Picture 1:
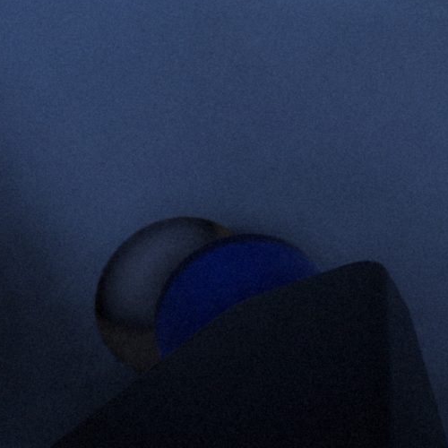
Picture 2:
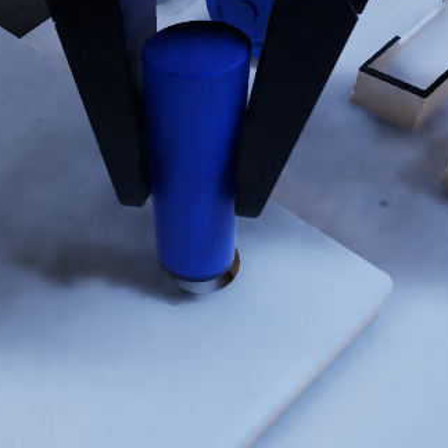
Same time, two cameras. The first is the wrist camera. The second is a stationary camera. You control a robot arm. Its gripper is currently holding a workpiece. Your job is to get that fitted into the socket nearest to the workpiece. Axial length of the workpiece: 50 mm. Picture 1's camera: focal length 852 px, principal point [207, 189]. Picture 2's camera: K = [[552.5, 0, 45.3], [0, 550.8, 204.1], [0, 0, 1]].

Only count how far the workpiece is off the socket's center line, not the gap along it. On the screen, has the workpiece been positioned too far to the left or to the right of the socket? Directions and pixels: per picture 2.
It has been positioned too far to the left.

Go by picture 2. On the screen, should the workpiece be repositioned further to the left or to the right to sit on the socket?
It should be repositioned further to the right.

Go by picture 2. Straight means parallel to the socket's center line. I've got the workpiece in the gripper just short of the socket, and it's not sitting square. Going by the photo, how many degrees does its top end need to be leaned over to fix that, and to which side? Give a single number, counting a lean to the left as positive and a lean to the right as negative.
2°

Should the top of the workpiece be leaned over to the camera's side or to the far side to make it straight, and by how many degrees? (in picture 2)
To the camera's side, 8 degrees.

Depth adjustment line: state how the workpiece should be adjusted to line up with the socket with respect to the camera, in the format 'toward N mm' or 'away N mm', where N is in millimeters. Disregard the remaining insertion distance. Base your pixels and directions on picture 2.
away 3 mm

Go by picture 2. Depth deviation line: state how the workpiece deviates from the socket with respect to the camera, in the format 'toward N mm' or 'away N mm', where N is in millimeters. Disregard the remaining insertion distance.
toward 3 mm
